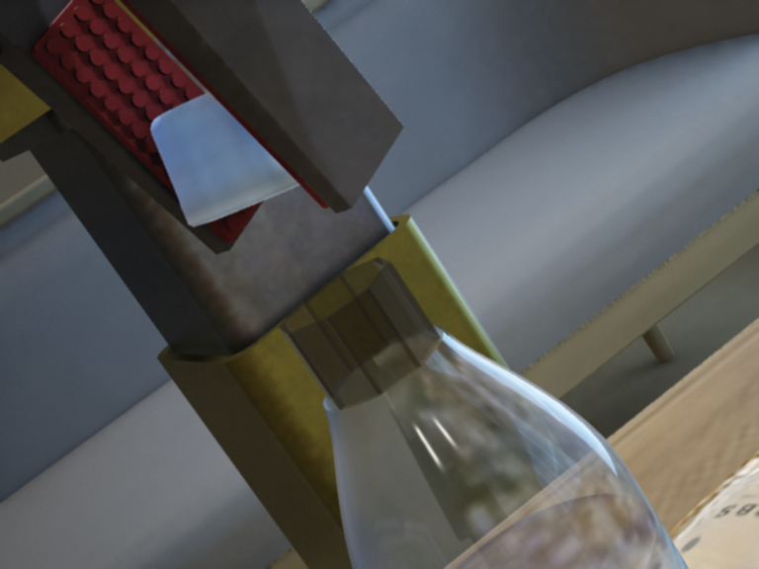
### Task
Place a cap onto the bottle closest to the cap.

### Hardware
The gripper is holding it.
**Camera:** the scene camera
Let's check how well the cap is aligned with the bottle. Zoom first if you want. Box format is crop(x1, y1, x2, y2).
crop(60, 0, 430, 370)
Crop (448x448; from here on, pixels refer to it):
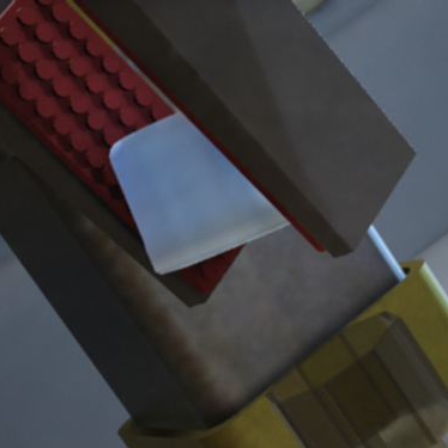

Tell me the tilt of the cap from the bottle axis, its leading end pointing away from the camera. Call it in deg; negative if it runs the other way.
-8

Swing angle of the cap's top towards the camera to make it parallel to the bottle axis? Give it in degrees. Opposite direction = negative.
+8

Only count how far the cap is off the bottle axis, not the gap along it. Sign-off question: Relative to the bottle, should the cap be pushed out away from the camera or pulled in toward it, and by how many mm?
In toward the camera, 4.2 mm

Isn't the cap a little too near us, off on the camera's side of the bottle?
No

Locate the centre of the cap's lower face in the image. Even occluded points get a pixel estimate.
x=248, y=239

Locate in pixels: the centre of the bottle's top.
x=332, y=356

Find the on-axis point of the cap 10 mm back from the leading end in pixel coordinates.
x=224, y=182

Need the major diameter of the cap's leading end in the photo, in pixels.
196 px

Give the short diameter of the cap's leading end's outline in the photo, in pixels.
4 px

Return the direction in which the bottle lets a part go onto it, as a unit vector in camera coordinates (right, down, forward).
[0.53, 0.81, 0.25]

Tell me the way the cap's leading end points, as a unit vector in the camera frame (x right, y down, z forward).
[0.38, 0.92, 0.11]

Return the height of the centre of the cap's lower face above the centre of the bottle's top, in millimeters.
23.1 mm

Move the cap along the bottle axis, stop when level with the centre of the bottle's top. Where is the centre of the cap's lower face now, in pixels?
x=325, y=353

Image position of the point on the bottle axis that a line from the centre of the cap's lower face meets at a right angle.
x=254, y=240
